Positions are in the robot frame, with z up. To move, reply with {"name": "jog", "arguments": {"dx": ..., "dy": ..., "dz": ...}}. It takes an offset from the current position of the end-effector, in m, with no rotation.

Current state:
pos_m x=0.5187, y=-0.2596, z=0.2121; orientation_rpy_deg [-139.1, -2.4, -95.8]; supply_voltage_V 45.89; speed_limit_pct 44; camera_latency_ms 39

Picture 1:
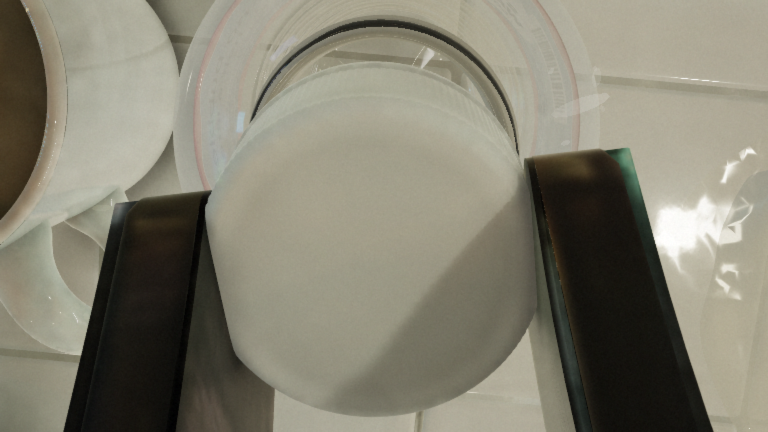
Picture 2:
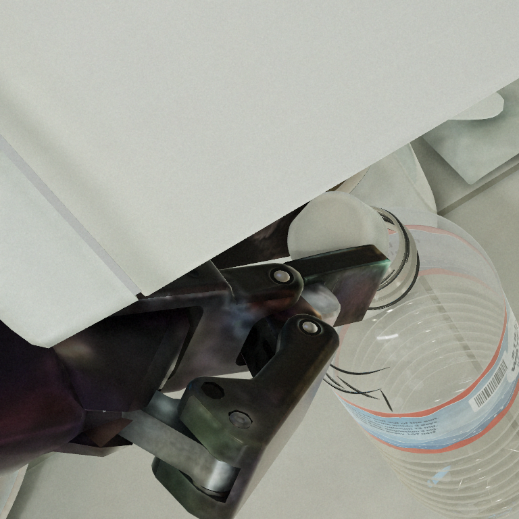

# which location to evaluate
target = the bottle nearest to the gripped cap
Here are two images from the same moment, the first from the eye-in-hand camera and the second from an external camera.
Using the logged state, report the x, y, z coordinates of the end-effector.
x=0.5187, y=-0.2596, z=0.2121
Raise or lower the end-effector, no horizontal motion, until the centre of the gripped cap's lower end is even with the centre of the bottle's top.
{"name": "jog", "arguments": {"dx": 0.0000, "dy": 0.0000, "dz": -0.0029}}
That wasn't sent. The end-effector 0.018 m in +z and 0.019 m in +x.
{"name": "jog", "arguments": {"dx": 0.0190, "dy": 0.0000, "dz": 0.0180}}
